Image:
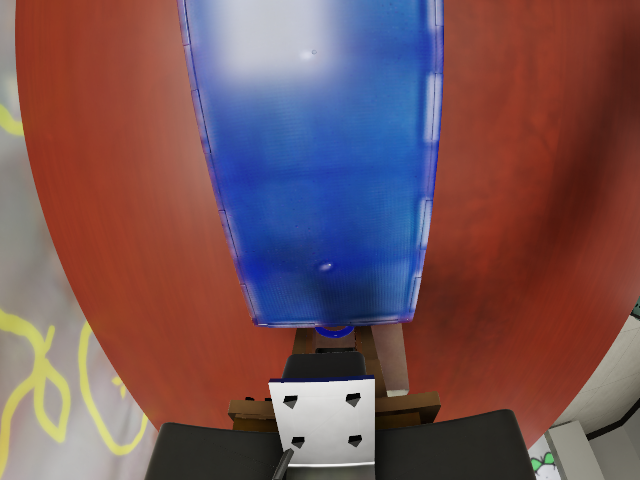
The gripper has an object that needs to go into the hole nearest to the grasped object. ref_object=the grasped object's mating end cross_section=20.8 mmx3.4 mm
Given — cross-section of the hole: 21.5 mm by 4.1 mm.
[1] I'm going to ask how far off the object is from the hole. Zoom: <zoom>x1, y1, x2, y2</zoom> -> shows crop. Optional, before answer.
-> <zoom>250, 250, 410, 410</zoom>
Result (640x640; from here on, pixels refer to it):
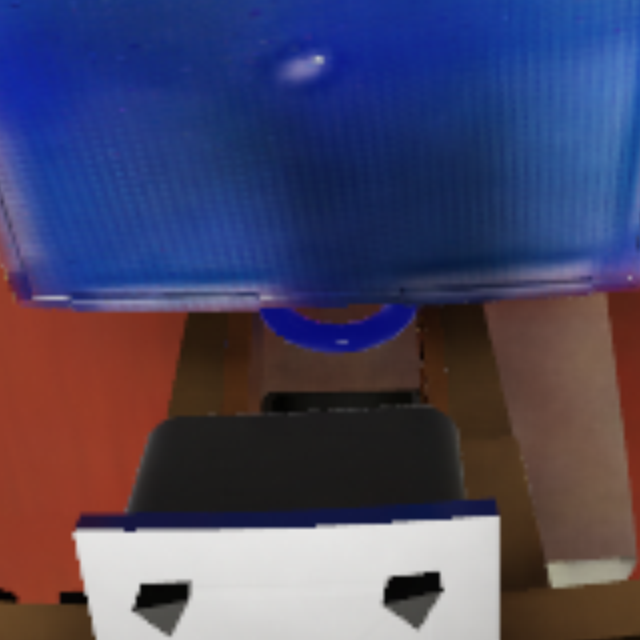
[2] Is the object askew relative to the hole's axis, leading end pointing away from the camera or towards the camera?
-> towards
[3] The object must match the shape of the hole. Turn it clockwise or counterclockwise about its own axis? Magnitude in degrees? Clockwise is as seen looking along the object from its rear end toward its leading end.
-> clockwise, 1 degree
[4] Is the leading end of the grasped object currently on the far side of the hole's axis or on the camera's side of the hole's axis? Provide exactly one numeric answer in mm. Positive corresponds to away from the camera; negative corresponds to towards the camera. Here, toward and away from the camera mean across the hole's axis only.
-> +1.7
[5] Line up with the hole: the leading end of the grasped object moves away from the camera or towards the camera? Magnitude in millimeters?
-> towards, 1.7 mm
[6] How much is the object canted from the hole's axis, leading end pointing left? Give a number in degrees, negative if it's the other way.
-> +1
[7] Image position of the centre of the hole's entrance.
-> (346,405)
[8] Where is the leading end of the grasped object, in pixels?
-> (340,346)
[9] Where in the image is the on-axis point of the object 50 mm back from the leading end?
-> (323,67)
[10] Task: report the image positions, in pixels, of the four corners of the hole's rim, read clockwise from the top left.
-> (272,394), (419,391), (420,416), (271,419)
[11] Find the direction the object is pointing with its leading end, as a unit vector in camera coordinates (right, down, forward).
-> [0.07, 0.81, 0.58]
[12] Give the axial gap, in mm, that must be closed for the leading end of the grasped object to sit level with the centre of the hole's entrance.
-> 16.0 mm
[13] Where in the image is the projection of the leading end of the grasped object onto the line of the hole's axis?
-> (342,358)
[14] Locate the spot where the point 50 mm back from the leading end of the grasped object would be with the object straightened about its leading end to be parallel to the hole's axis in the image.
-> (322,128)
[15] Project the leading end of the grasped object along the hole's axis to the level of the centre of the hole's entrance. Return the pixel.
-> (344,395)
